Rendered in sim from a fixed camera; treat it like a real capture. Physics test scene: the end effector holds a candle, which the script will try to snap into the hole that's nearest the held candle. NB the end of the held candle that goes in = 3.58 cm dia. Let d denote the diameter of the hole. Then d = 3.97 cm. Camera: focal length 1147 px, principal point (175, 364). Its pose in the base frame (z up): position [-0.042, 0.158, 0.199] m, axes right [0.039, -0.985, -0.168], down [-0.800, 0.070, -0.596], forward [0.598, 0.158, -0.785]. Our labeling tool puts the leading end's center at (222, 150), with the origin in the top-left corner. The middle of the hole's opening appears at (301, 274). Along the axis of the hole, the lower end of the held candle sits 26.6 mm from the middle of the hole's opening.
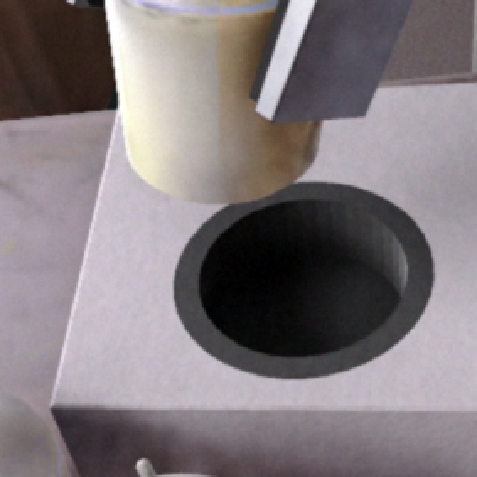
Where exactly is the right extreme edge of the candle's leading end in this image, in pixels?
(315, 144)
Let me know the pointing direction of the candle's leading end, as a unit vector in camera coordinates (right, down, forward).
[0.05, 0.68, 0.73]
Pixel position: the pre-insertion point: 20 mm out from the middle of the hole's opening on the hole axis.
(292, 200)
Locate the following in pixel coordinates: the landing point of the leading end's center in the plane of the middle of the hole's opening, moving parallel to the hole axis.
(240, 250)
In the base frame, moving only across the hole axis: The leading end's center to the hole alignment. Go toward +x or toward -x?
-x
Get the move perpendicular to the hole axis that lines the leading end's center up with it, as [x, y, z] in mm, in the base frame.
[-7.4, -11.7, 0.0]
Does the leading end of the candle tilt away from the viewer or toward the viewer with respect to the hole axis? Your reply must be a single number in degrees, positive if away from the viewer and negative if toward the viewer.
-5
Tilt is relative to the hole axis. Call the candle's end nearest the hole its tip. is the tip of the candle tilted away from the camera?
no
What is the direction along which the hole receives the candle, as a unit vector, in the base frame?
[0.00, 0.00, -1.00]
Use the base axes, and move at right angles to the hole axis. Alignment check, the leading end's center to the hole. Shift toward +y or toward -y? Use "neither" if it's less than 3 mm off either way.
-y
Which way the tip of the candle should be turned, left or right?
It should be turned to the right.
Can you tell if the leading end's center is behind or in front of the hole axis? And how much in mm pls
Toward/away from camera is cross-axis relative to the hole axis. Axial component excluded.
behind, 8.6 mm
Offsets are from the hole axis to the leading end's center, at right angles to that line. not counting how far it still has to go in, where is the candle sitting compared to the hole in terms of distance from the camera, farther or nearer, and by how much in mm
farther, 8.6 mm
